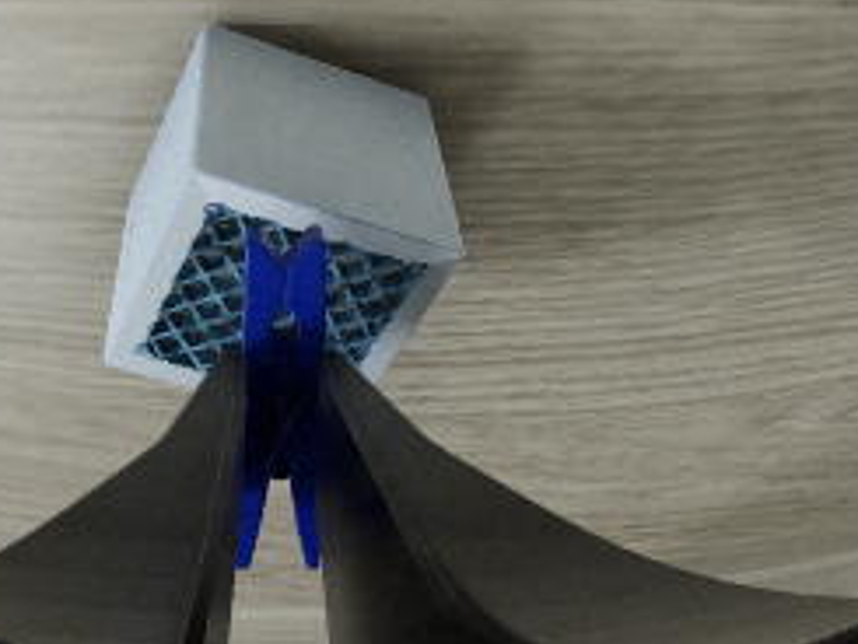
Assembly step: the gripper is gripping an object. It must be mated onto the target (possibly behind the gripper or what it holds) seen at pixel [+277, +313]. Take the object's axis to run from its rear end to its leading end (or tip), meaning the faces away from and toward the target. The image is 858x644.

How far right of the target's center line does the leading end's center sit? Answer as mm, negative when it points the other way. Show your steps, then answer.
Leading end at (277, 392), target at (277, 313)
Gap along the axis ≈ 14.7 mm
Pushed straight on, it lands at (276, 312)
Its miss has a component of 0.1 px left
Scale that way ≈ 7.31 px/mm
Offset = 0.1 / 7.31 = 0.0 mm
Final answer: 0.0
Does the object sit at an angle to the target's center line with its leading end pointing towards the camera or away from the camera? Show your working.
If it were straight, the object would be seen about 49° from end-on
It's seen about 24° from end-on
Its rear end leans 49 - 24 = 25° towards the camera, so its leading end points away from the camera
Final answer: Away
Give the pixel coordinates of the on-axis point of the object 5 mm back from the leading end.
(279, 408)
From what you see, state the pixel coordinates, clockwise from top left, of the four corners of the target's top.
(190, 165), (471, 251), (346, 429), (98, 364)
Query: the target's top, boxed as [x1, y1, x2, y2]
[98, 165, 471, 429]
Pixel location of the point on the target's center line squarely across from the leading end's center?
(278, 393)
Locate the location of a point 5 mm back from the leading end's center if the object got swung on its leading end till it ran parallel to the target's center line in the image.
(278, 421)
